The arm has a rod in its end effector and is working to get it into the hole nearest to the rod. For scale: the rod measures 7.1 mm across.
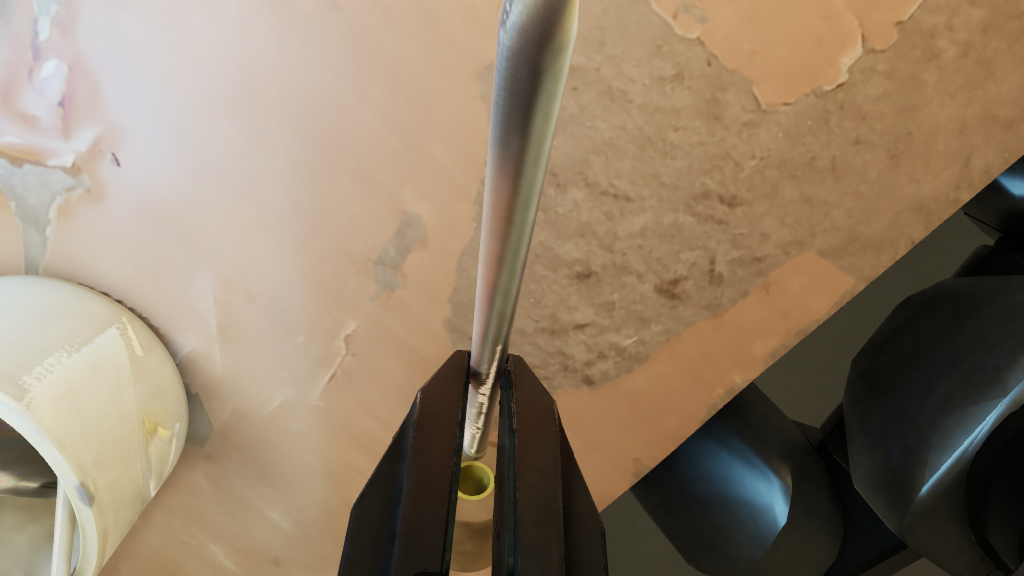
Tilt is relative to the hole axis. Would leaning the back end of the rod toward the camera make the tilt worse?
Yes
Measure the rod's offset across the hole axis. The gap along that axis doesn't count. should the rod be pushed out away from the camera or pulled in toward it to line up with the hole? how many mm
pulled in toward the camera, 1.5 mm
